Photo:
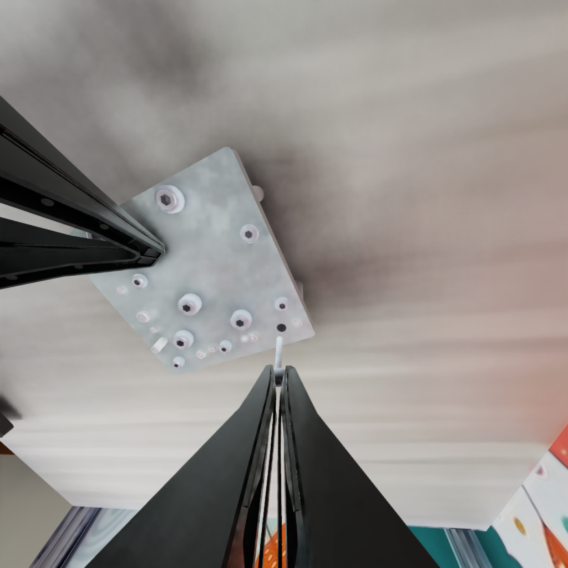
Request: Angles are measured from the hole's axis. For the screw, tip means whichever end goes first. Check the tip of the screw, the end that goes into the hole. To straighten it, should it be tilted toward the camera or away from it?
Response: Away from it
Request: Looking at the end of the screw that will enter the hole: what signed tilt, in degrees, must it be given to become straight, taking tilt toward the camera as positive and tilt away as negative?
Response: -5°
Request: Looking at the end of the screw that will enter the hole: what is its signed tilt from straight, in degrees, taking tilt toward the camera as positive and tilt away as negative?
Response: 5°
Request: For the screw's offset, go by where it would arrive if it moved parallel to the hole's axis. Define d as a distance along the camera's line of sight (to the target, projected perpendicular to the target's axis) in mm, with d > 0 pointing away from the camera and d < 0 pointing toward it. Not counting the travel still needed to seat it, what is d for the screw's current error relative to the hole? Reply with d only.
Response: -4.3
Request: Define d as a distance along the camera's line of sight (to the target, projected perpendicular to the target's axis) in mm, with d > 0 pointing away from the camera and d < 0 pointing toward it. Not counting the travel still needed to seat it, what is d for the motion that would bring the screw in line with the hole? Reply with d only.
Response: 4.3
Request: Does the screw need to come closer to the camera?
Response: No.
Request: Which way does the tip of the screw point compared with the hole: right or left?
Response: Left
